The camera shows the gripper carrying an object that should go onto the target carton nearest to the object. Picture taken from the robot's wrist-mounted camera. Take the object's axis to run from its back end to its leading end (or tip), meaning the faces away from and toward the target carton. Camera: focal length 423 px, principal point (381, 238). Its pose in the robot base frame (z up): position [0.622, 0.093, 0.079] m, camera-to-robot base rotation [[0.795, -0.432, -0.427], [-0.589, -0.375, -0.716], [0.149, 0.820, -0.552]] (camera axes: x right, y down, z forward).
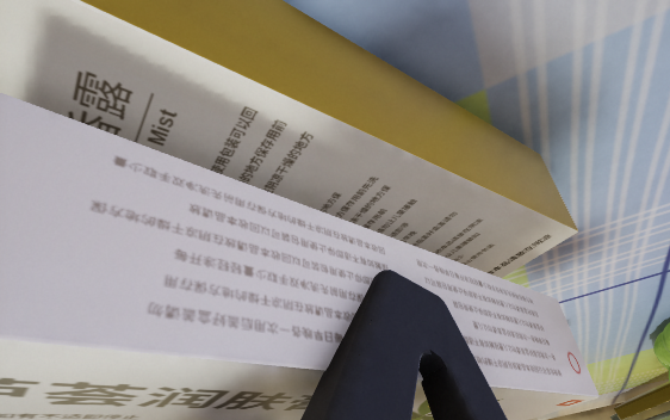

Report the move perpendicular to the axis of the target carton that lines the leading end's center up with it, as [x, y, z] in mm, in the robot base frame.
[-5.3, 0.0, 0.0]

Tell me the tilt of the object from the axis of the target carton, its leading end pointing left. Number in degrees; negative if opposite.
1

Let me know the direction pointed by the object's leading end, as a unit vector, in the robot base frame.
[-0.01, 0.00, -1.00]

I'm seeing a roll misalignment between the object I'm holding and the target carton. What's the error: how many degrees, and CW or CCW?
4° CW

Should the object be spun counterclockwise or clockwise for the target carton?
Counterclockwise

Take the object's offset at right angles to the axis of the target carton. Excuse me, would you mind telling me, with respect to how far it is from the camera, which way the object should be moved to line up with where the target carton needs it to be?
Farther from the camera

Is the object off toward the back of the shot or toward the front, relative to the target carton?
Toward the front

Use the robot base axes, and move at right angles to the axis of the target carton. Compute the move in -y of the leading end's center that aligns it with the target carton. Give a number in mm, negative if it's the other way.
0.0

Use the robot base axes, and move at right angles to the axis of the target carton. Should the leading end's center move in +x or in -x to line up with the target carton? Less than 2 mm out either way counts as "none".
-x
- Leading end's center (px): (336, 280)
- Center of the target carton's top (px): (313, 225)
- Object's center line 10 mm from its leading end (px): (341, 323)
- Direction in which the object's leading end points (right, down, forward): [-0.16, -0.82, 0.56]
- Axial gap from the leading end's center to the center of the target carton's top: 17.3 mm
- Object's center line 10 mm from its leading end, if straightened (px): (341, 324)
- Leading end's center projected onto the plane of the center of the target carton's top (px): (330, 215)
